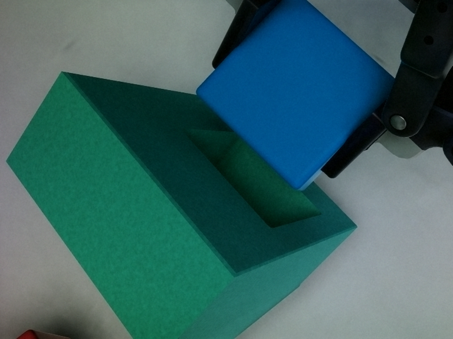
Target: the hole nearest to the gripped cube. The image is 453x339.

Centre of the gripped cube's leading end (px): (252, 146)
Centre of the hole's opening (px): (255, 173)
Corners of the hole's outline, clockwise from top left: (179, 128), (244, 132), (322, 214), (270, 228)
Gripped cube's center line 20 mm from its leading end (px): (288, 109)
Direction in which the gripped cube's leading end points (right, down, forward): [-0.69, 0.72, 0.09]
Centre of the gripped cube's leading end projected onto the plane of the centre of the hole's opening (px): (239, 162)
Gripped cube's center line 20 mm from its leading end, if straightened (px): (285, 107)

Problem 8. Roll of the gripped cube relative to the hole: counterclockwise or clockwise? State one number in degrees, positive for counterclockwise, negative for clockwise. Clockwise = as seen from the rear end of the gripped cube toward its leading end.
11

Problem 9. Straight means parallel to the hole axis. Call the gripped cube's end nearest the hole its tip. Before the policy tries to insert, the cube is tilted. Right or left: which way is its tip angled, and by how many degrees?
Left, 4 degrees

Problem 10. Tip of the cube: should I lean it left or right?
Right.

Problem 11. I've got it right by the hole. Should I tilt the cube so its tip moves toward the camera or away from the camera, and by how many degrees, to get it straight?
Tip away from the camera, 16°

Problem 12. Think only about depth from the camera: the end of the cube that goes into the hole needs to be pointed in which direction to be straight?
Away from the camera
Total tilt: 17 degrees
